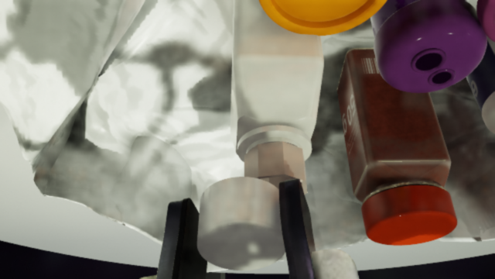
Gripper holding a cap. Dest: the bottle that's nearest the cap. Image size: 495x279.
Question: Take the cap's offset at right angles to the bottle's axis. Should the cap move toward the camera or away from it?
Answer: away
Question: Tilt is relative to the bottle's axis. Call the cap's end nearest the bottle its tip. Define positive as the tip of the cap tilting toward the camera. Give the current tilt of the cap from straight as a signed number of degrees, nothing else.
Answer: -12
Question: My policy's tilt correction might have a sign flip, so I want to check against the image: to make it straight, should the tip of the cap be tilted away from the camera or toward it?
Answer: The tip should be tilted toward the camera.
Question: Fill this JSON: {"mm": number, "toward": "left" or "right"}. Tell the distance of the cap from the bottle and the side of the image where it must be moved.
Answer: {"mm": 12.6, "toward": "right"}
